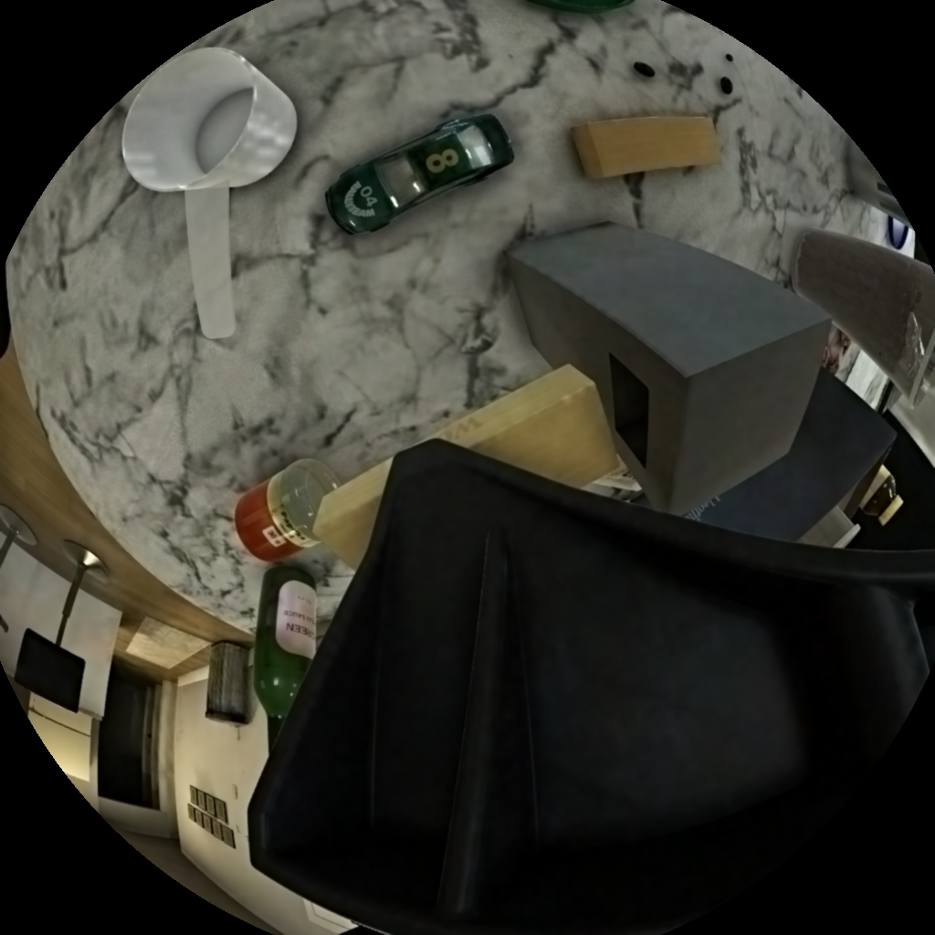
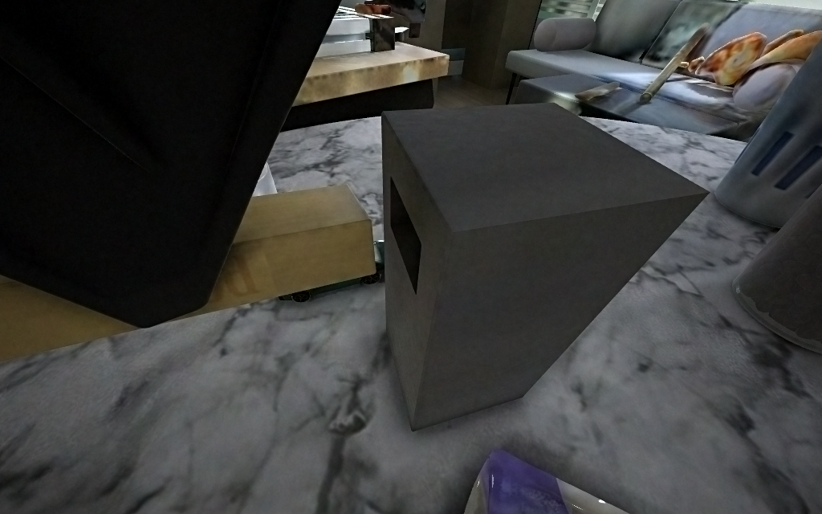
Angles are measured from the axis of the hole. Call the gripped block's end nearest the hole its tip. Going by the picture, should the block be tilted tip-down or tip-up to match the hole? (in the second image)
tip-down

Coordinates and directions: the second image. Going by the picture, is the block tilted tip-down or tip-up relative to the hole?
tip-up

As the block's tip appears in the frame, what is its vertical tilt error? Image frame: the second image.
Tip tilted up

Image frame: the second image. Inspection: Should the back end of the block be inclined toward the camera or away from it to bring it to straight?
The back end should be inclined 5.0° away from the camera.

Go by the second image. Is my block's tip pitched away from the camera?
Yes.

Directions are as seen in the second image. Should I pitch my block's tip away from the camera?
No.

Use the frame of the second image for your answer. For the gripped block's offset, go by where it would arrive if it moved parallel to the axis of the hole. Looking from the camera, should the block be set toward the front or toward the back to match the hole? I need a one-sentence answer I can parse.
It should be set toward the front.

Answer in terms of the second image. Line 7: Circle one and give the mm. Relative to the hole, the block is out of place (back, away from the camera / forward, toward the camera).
Back, away from the camera, 2.9 mm

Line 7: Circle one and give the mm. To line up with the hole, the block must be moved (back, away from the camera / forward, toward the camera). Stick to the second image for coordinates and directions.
Forward, toward the camera, 2.9 mm

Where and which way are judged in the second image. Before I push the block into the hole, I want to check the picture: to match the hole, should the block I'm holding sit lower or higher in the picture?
lower

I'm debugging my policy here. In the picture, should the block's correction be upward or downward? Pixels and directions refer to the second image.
Downward
